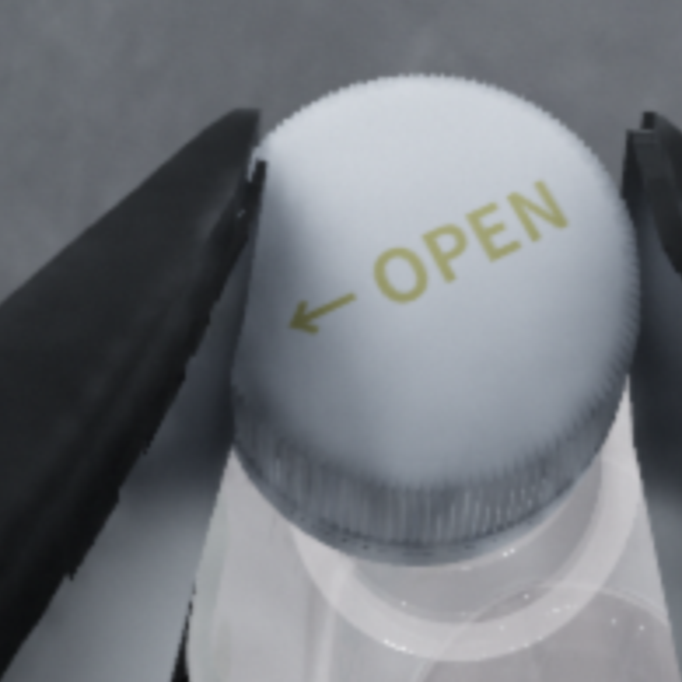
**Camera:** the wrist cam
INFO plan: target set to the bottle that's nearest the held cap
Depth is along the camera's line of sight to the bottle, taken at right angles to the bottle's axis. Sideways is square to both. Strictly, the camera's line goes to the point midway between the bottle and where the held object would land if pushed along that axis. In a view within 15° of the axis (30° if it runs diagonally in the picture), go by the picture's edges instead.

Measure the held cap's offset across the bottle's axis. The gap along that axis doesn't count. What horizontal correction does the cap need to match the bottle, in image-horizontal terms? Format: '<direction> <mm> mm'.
right 0.6 mm
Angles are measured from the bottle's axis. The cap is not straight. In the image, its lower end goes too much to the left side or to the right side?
left
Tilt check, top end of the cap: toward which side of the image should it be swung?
Left
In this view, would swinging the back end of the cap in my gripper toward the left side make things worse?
No
